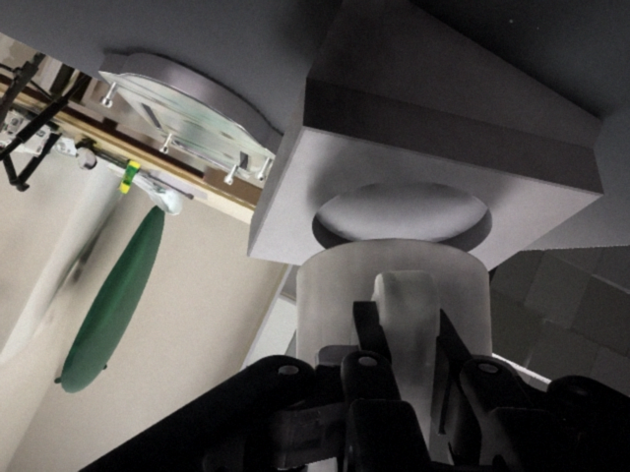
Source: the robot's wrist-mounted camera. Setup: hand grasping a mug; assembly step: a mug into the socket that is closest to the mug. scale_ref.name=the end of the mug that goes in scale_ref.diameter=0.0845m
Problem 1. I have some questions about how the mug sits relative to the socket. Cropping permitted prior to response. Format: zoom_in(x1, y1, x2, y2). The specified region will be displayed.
zoom_in(230, 122, 580, 472)
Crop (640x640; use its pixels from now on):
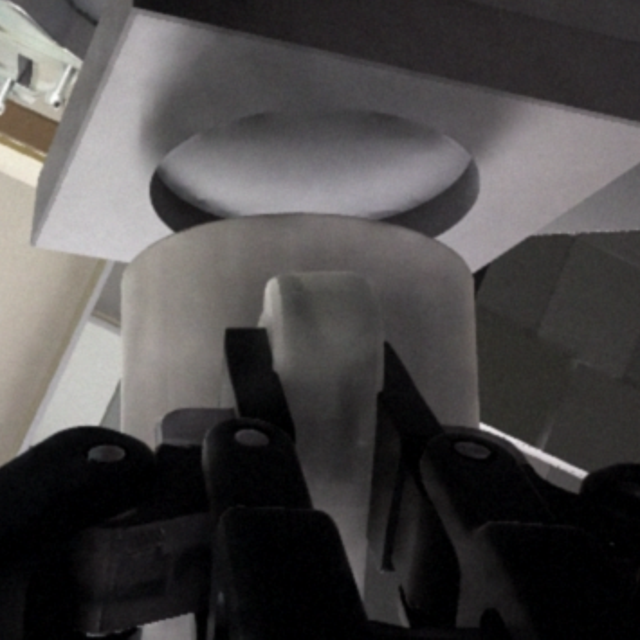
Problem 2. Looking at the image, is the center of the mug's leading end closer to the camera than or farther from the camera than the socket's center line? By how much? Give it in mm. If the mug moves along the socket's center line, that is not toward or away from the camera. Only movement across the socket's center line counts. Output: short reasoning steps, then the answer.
Leading end at [292, 288], socket at [310, 198]
Gap along the axis ≈ 32.1 mm
Pushed straight in, it lands at [290, 174]
Its miss has a component of 24.1 px closer to the camera
Scale that way ≈ 1.82 px/mm
Offset = 24.1 / 1.82 = 13.2 mm
So: Closer, 13.2 mm
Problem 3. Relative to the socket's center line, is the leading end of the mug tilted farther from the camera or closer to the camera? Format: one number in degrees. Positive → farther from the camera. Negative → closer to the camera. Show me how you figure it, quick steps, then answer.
Leading end at [292, 288]
30 mm back along its center line: [294, 408]
If it were straight, that would be at [295, 407]
The difference has a component of 0.4 px farther from the camera
At about 1.23 px/mm, that's 0.4 / 1.23 = 0.3 mm
Its tail end leans asin(0.3 / 30) = 1° that way, so its leading end points closer to the camera
So: -1
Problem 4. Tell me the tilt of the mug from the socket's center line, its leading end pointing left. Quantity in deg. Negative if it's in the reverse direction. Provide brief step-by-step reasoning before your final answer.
Leading end at [292, 288]
30 mm back along its center line: [294, 408]
If it were straight, that would be at [295, 407]
The difference has a component of 0.4 px left
At about 4.38 px/mm, that's 0.4 / 4.38 = 0.1 mm
Its tail end leans asin(0.1 / 30) = 0° that way
So: 0
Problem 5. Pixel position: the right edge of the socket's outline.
[479, 193]
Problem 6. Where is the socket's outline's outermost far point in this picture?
[310, 265]
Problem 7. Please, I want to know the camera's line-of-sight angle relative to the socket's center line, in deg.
62°
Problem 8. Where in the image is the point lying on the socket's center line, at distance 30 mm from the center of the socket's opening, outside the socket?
[313, 300]
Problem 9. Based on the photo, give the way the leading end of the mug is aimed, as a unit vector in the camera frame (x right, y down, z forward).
[0.05, -0.89, 0.45]
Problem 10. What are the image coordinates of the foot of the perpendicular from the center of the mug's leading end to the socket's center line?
[313, 308]
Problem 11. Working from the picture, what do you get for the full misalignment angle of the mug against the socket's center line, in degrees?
1°
